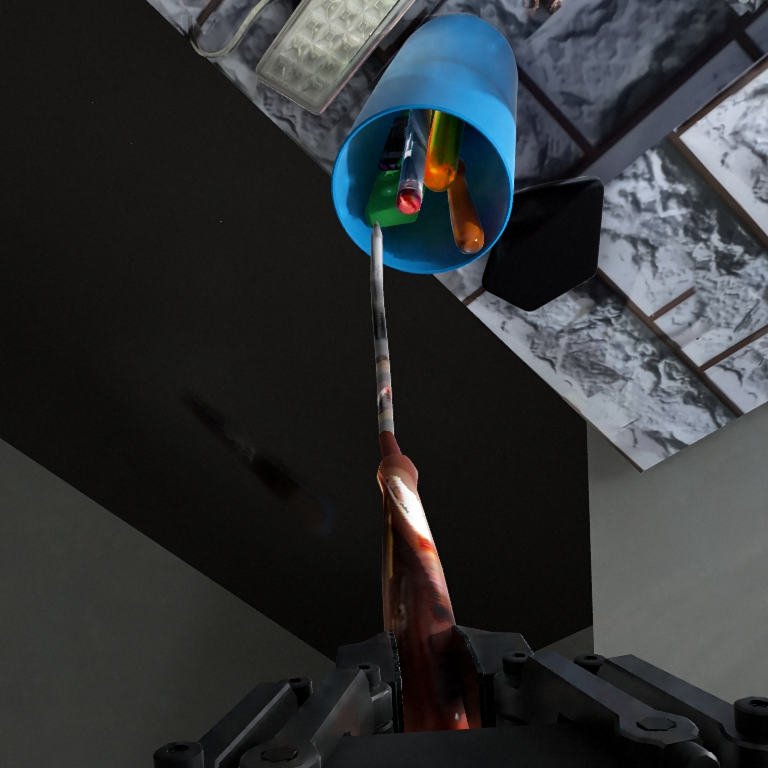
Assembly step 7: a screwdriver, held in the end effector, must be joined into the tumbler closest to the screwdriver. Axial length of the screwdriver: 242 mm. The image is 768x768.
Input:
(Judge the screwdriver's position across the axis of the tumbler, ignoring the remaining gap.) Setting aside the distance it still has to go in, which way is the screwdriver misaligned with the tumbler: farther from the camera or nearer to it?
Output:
Farther
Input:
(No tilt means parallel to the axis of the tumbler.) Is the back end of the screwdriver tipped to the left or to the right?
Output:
right
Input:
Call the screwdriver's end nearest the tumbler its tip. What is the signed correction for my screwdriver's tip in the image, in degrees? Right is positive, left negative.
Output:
14°
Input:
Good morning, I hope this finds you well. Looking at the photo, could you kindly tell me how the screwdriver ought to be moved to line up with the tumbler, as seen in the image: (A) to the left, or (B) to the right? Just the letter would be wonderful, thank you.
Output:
B
